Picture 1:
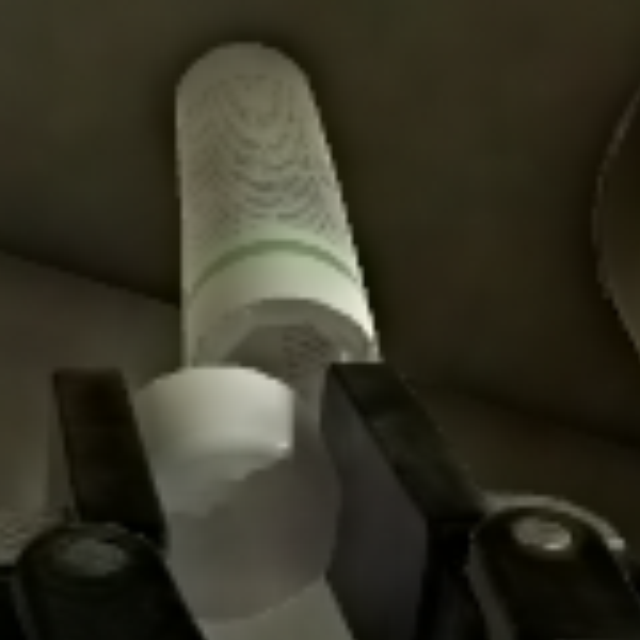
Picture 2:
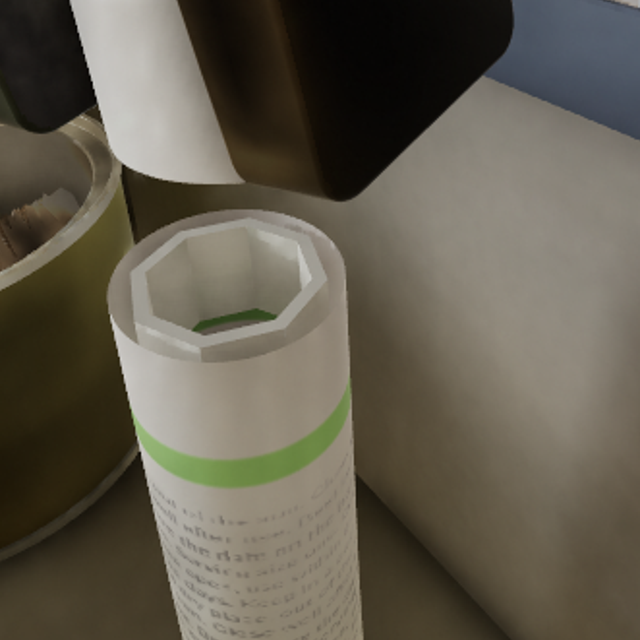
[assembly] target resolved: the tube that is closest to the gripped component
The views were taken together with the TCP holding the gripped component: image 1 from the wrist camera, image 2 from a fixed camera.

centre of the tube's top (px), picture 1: [284, 382]
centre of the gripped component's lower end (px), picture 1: [209, 461]
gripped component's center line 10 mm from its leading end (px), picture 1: [223, 514]
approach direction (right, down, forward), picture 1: [0.09, -0.43, 0.90]
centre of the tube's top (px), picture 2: [227, 275]
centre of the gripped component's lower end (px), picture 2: [267, 109]
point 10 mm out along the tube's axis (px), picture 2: [215, 188]
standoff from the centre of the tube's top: 22 mm
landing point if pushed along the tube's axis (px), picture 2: [289, 326]
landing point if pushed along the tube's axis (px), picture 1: [203, 363]
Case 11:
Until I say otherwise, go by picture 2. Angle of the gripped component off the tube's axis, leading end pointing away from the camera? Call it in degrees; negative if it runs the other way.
-5
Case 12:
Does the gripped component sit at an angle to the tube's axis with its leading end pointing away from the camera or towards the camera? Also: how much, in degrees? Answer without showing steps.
towards, 5°
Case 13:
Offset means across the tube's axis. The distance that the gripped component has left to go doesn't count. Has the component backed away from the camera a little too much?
No
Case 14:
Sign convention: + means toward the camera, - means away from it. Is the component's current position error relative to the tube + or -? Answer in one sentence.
The error is +.
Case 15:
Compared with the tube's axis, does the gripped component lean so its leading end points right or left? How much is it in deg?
right, 4°
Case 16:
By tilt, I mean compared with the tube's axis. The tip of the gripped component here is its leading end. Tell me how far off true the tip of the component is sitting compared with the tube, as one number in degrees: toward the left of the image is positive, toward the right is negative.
-4°
